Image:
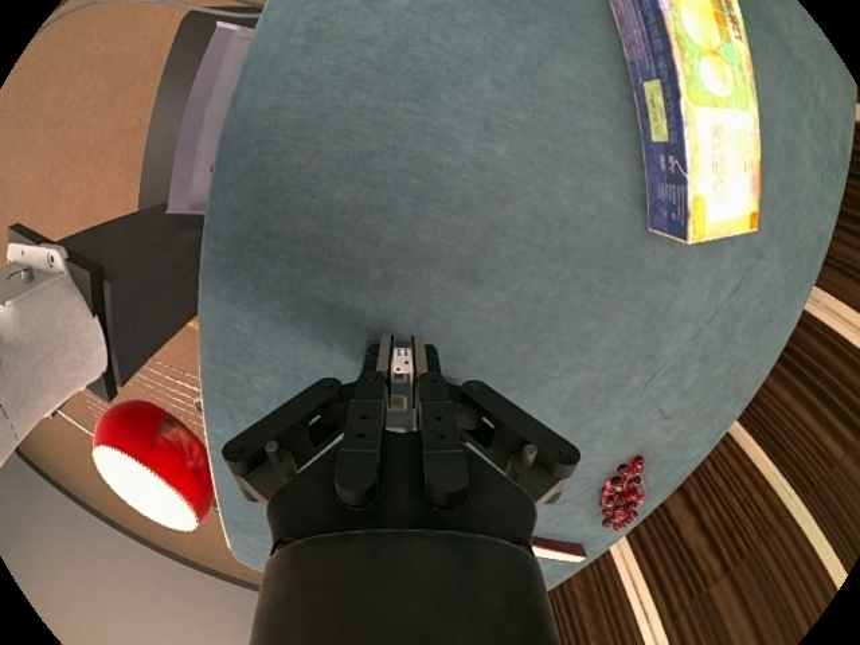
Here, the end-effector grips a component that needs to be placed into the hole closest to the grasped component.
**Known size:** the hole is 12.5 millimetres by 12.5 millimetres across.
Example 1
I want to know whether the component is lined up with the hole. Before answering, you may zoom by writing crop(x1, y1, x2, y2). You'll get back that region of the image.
crop(330, 340, 470, 480)
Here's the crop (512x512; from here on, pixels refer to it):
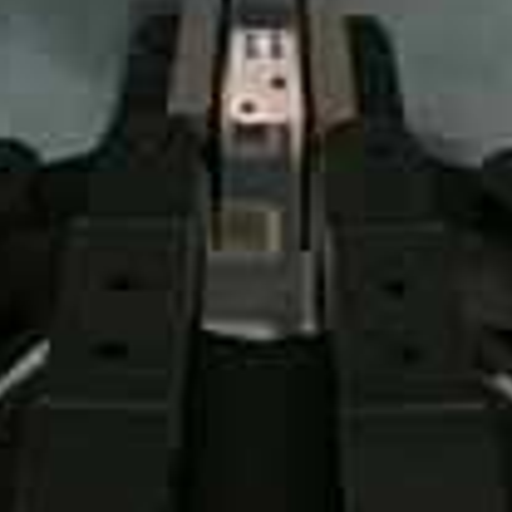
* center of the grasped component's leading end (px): (262, 105)
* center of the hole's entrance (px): (234, 231)
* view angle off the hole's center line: 49°
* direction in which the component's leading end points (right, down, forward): [-0.06, 0.90, 0.44]
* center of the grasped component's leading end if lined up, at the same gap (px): (235, 128)
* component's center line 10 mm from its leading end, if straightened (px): (263, 51)
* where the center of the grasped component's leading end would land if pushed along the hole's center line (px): (259, 208)
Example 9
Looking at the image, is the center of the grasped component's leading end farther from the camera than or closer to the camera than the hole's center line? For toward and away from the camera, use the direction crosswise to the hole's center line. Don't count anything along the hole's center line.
farther
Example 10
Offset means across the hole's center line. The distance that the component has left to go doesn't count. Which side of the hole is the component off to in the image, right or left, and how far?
Right, 4 mm
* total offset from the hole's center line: 7 mm
